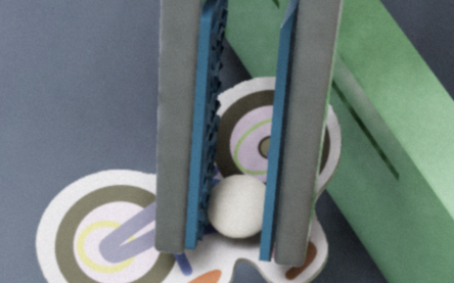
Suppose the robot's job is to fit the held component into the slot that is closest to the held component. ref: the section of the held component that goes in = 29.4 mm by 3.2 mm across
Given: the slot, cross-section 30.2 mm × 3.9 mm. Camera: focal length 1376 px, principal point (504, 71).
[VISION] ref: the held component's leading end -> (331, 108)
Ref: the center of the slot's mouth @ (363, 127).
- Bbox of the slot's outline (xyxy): [329, 73, 399, 182]
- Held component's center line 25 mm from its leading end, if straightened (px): (232, 159)
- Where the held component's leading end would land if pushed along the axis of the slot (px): (347, 100)
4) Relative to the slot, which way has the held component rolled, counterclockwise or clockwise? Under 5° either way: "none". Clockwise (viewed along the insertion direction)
Clockwise
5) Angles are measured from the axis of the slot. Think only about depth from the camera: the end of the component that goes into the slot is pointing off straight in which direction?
Toward the camera
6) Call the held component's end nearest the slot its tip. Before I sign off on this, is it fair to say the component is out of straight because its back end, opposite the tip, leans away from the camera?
Yes
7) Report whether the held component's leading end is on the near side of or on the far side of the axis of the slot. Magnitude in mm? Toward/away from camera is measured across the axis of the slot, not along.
1.8 mm to the far side
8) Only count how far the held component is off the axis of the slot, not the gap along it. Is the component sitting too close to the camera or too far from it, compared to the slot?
Too far
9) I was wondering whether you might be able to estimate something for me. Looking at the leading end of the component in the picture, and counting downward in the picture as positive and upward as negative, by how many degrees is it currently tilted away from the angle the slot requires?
-2°
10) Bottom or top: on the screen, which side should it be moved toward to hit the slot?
bottom
